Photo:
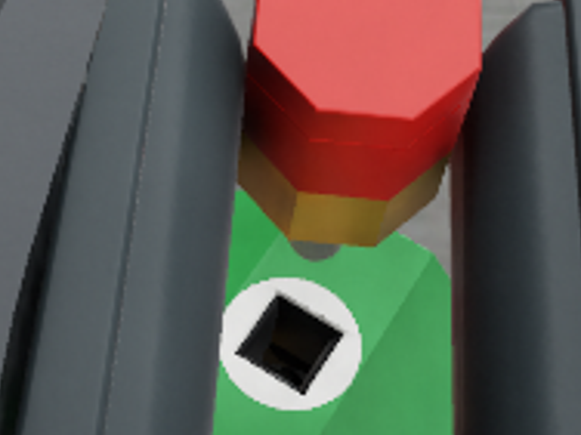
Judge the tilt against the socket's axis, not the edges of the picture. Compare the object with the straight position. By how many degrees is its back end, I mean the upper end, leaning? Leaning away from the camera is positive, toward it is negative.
-7°
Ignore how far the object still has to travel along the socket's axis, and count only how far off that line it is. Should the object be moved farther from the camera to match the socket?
No
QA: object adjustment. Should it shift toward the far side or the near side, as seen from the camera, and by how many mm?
Near side, 2.9 mm
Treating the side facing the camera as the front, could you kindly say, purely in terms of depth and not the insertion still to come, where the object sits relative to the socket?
Behind it
